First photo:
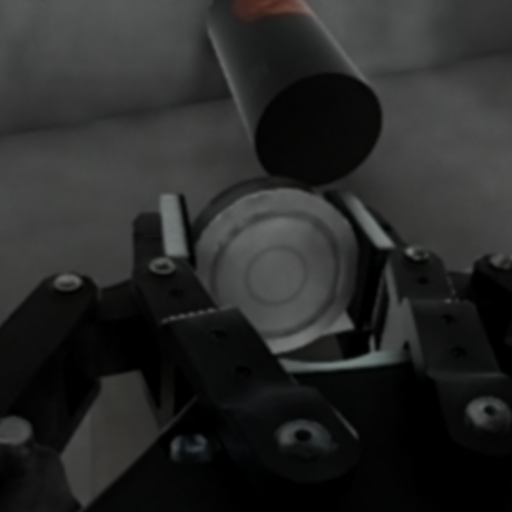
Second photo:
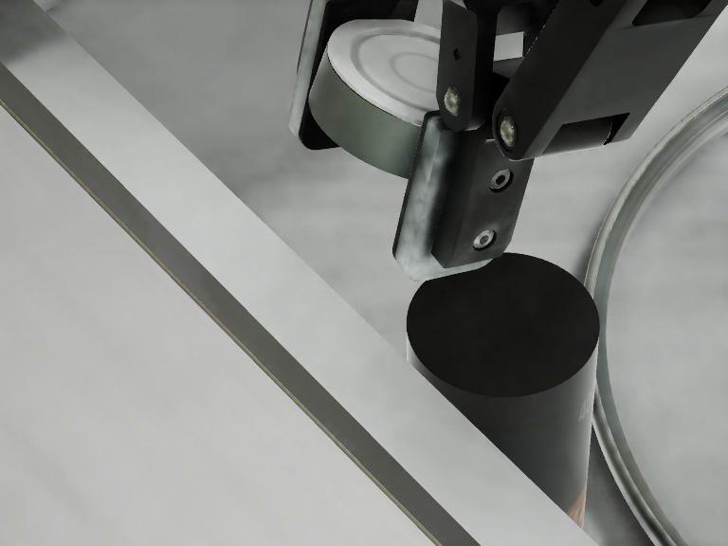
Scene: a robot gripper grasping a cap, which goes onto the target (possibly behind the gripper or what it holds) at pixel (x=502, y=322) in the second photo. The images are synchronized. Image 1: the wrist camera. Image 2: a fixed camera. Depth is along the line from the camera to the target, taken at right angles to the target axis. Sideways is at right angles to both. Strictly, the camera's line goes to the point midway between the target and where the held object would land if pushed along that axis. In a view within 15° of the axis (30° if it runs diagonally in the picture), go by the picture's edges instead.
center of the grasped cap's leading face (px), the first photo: [265, 256]
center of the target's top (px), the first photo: [320, 133]
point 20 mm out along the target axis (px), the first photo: [341, 174]
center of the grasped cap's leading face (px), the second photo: [404, 126]
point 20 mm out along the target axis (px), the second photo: [505, 256]
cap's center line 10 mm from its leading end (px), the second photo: [421, 84]
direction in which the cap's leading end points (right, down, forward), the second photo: [-0.31, 0.79, 0.53]
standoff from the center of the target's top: 39.9 mm
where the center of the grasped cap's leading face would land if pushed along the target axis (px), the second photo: [406, 261]
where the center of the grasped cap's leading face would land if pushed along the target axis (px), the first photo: [235, 161]
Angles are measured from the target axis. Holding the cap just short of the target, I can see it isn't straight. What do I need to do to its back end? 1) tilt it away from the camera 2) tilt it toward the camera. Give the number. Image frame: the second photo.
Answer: 2
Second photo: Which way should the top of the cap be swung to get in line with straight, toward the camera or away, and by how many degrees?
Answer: Toward the camera, 14°
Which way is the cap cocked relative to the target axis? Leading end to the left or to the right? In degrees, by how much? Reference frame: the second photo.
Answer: left, 19°
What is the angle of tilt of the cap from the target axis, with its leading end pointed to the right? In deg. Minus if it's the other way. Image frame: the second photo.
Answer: -19
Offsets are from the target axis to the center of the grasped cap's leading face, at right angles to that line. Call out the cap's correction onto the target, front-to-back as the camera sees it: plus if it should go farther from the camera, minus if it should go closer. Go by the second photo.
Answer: -16.9 mm
